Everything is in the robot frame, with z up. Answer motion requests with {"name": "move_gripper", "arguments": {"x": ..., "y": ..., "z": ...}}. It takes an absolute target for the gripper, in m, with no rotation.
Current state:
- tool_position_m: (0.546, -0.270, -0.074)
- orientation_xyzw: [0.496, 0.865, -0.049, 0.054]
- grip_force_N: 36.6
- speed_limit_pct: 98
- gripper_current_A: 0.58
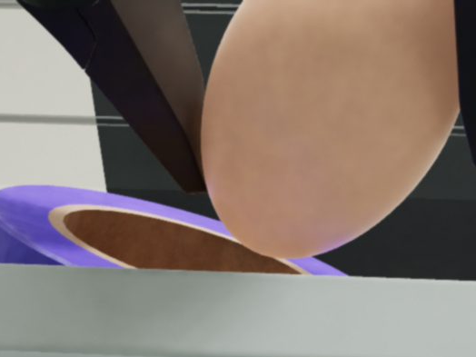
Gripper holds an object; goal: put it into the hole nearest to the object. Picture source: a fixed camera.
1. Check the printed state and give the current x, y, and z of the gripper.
(0.546, -0.270, -0.074)

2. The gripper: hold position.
{"name": "move_gripper", "arguments": {"x": 0.546, "y": -0.270, "z": -0.074}}
